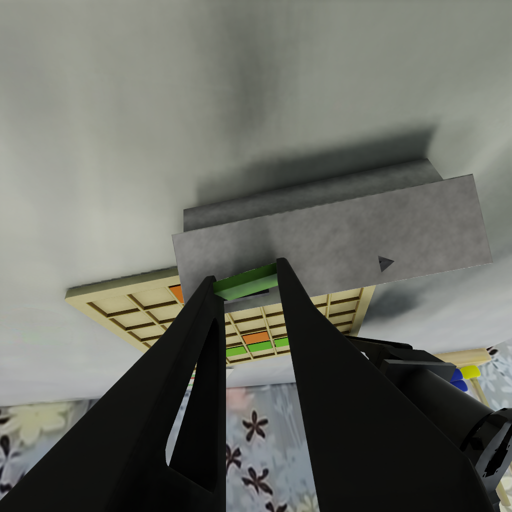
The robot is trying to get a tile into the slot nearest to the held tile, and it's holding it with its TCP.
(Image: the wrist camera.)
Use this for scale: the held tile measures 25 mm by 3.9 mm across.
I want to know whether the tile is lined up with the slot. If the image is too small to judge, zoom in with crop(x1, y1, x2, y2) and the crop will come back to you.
crop(140, 190, 360, 410)
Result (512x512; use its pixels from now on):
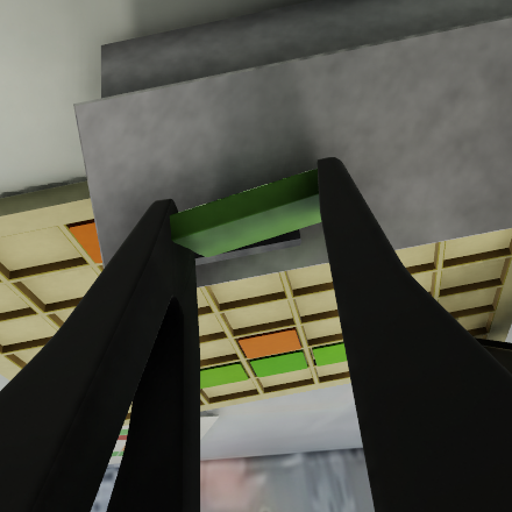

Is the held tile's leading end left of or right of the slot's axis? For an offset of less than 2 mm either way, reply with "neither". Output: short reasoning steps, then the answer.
Leading end at (269,227), slot at (219,237)
Gap along the axis ≈ 1.9 mm
Pushed straight in, it lands at (269,226)
Its miss has a component of 50.7 px right
Scale that way ≈ 5.41 px/mm
Offset = 50.7 / 5.41 = 9.4 mm
=> Right

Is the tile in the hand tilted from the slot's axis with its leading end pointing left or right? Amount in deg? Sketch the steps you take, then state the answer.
Leading end at (269,227)
20 mm back along its center line: (250,209)
If it were straight, that would be at (262,236)
The difference has a component of 12.2 px left
At about 6.5 px/mm, that's 12.2 / 6.5 = 1.9 mm
Its back end leans asin(1.9 / 20) = 5° that way, so its leading end points right
=> Right, 5 degrees

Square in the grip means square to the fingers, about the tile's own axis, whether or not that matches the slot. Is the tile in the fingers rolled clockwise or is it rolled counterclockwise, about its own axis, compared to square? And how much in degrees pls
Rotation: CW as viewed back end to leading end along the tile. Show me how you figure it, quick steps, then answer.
Across its leading end, its midline runs from (204,248) to (335,206)
Square in the fingers, that would run from (202,237) to (337,217)
So it's rolled about 9° counterclockwise
=> Counterclockwise, 9 degrees

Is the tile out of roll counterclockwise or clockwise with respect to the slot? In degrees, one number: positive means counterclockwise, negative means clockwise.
7

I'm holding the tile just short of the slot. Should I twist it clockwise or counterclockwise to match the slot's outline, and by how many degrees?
Clockwise, 7 degrees.

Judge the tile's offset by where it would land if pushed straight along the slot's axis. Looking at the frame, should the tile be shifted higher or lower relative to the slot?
Lower

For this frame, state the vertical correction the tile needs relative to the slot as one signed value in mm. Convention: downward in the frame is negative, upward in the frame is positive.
-2.0 mm

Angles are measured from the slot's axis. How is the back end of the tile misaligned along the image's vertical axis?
Tilted up
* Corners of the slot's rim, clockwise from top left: (136,229), (293,199), (302,245), (145,275)
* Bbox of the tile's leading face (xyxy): [201, 196, 338, 258]
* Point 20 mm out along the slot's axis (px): (203,248)
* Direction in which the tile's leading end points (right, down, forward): [0.14, 0.24, 0.96]
